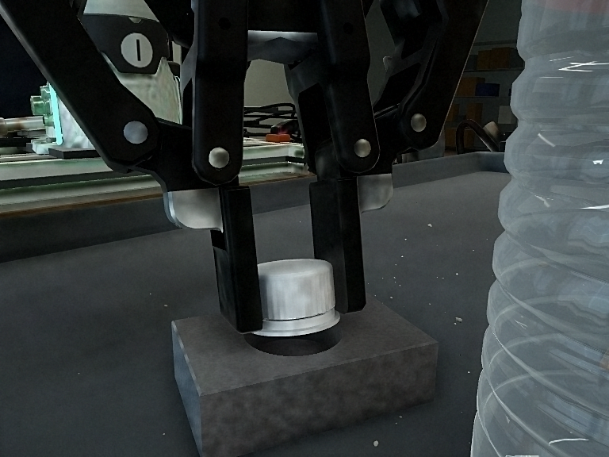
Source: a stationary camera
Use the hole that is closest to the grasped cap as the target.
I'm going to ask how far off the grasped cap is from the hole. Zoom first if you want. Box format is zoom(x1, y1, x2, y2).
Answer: zoom(160, 190, 370, 400)
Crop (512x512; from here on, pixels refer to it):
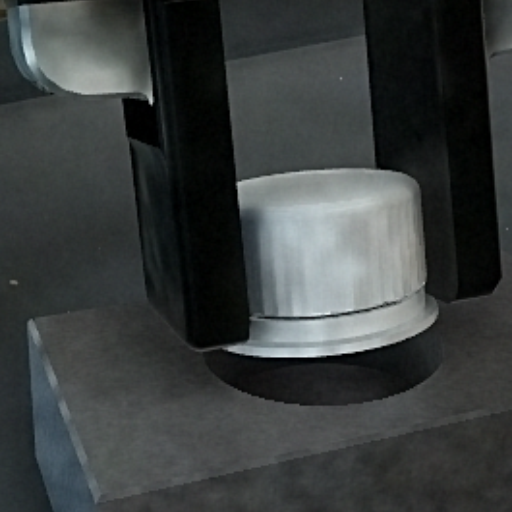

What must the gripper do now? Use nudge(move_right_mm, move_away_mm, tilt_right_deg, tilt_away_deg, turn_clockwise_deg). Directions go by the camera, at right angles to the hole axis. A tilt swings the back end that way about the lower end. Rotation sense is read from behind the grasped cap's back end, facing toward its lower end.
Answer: nudge(0.3, 0.7, 5, -9, 0)
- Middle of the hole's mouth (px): (323, 344)
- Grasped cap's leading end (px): (321, 324)
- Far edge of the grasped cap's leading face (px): (323, 293)
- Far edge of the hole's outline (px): (324, 294)
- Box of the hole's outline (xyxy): [202, 294, 444, 405]
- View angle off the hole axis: 63°
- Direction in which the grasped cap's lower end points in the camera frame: [0.08, 0.99, 0.09]
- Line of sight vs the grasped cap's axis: 74°
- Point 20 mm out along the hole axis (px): (324, 184)
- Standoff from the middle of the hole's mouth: 3.0 mm
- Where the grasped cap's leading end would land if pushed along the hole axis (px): (321, 347)
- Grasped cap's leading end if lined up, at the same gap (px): (324, 321)
